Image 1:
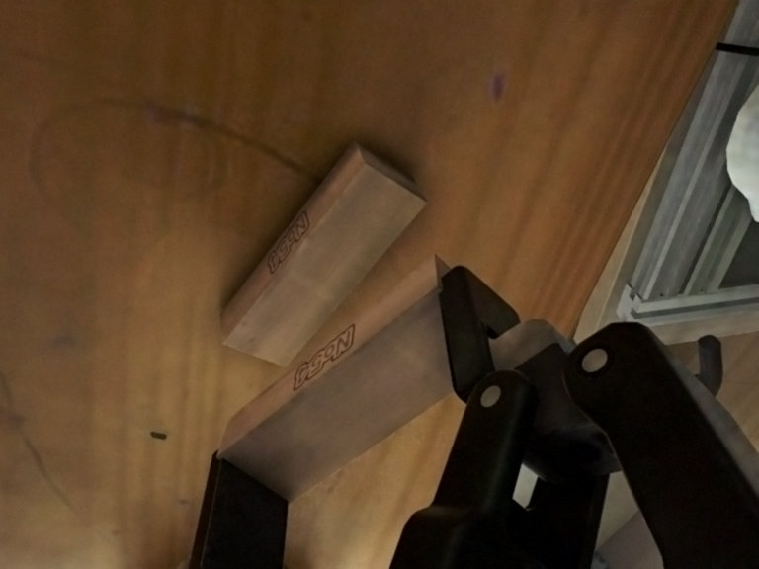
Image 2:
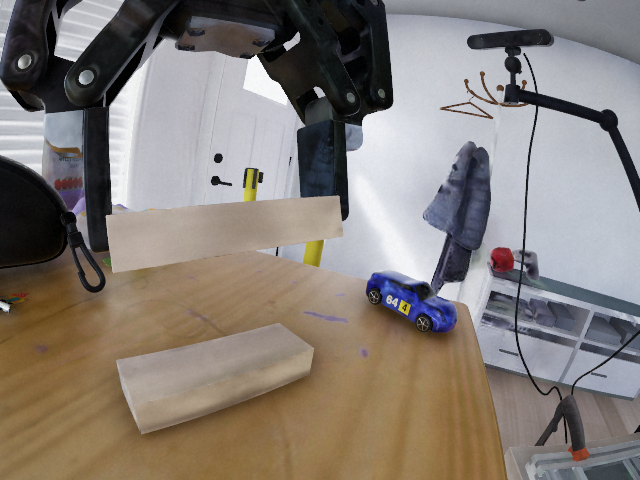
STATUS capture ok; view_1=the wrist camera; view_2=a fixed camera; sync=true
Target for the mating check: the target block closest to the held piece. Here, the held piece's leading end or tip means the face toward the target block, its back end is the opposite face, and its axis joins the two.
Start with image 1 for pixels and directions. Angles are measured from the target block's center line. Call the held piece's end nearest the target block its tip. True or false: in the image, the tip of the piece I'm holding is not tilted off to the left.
True
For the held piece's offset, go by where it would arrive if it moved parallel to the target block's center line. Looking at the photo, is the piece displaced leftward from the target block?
No
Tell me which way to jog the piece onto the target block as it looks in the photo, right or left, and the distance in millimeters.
Left, 1.9 millimeters
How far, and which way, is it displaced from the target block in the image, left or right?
1.9 mm right
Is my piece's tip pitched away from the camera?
Yes.
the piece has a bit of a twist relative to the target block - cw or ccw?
cw
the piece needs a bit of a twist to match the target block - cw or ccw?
ccw
